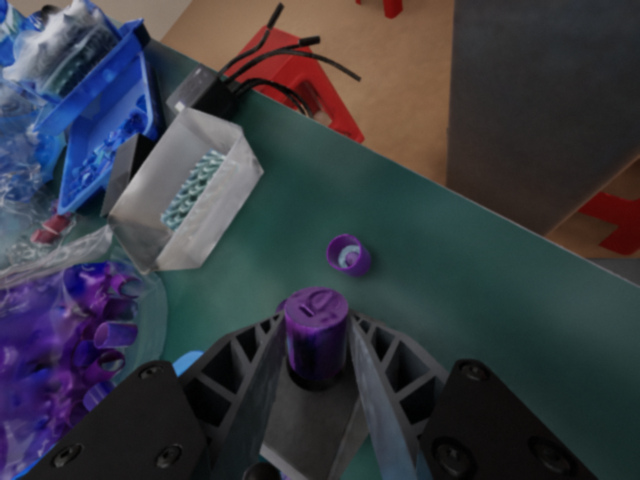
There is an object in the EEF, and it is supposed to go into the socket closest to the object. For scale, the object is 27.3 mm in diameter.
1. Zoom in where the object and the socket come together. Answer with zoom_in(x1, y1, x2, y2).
zoom_in(250, 270, 410, 430)
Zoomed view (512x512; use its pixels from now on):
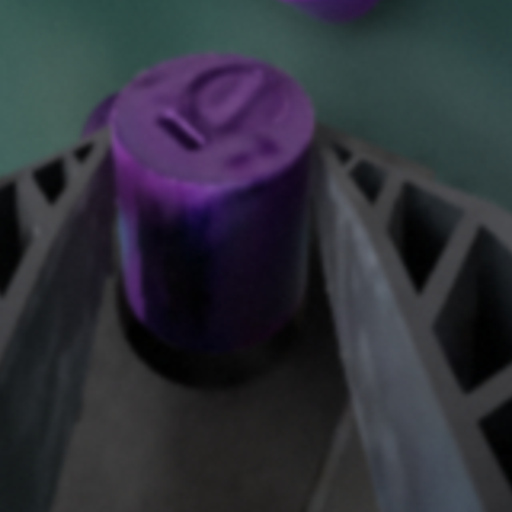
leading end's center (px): [215, 270]
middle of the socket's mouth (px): [211, 286]
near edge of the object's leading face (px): [217, 355]
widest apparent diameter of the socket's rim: 191 px
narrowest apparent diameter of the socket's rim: 185 px
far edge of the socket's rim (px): [209, 202]
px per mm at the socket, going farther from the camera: 6.3
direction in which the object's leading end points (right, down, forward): [0.01, 0.91, 0.41]
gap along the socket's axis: 0.0040 m
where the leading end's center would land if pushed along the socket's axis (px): [215, 284]
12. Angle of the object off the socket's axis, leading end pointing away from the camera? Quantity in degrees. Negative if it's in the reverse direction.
-11
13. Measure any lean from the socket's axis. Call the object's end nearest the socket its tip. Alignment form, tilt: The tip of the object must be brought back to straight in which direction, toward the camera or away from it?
The tip must be brought back 11° away from the camera.
